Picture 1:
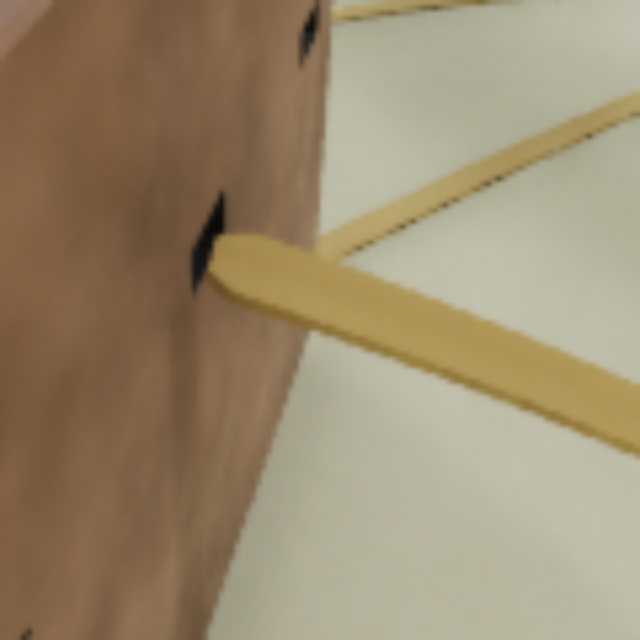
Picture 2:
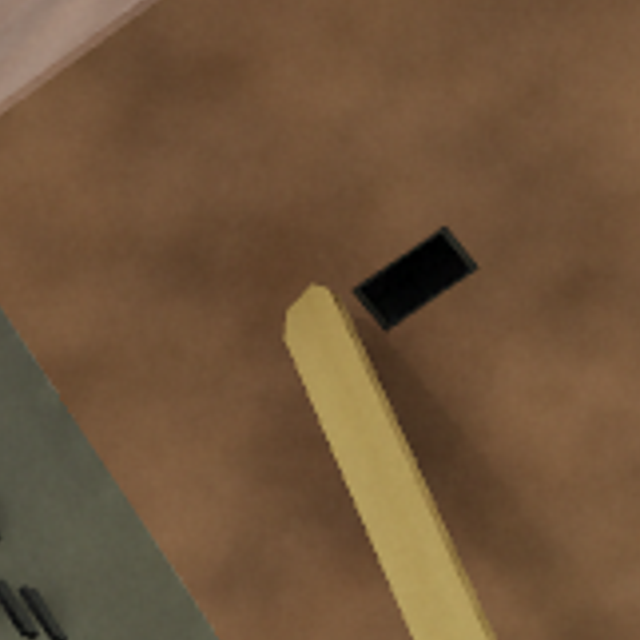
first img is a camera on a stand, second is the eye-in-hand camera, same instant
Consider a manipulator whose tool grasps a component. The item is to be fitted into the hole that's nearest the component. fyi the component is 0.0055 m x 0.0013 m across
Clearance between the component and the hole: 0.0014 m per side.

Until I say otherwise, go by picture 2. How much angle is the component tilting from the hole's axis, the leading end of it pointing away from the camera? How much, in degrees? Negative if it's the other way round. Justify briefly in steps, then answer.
Leading end at x=305, y=301
30 mm back along its center line: x=405, y=528
If it were straight, that would be at x=307, y=482
The difference has a component of 57.7 px further from the camera
At about 11.84 px/mm, that's 57.7 / 11.84 = 4.9 mm
Its rear end leans asin(4.9 / 30) = 9° that way, so its leading end points nearer to the camera
Answer: -9
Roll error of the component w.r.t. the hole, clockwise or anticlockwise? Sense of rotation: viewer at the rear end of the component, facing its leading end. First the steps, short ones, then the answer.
Across its leading end, its midline runs from x=286, y=322 to x=324, y=280
Matched to the hole, that would run from x=282, y=319 to x=328, y=283
So it's rolled about 11° anticlockwise
Answer: anticlockwise
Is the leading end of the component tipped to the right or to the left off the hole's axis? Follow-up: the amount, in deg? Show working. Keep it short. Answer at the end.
Leading end at x=305, y=301
30 mm back along its center line: x=405, y=528
If it were straight, that would be at x=307, y=482
The difference has a component of 96.2 px to the right
At about 13.51 px/mm, that's 96.2 / 13.51 = 7.1 mm
Its rear end leans asin(7.1 / 30) = 14° that way, so its leading end points to the left
Answer: 14 degrees left
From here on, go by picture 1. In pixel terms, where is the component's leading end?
x=210, y=257
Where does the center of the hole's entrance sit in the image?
x=209, y=239
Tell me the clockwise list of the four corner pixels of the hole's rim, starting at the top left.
x=223, y=189, x=223, y=229, x=194, y=292, x=193, y=251
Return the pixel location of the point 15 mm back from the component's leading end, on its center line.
x=414, y=328
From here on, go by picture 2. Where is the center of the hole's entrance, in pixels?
x=415, y=279
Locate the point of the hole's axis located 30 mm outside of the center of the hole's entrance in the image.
x=427, y=456
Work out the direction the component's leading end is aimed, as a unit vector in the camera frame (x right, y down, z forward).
[-0.31, -0.68, 0.66]
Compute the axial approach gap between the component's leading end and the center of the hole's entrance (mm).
2.3
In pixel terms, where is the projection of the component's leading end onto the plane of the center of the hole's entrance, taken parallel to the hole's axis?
x=305, y=288
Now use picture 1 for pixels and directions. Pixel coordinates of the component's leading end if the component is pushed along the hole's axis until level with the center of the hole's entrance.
x=178, y=251
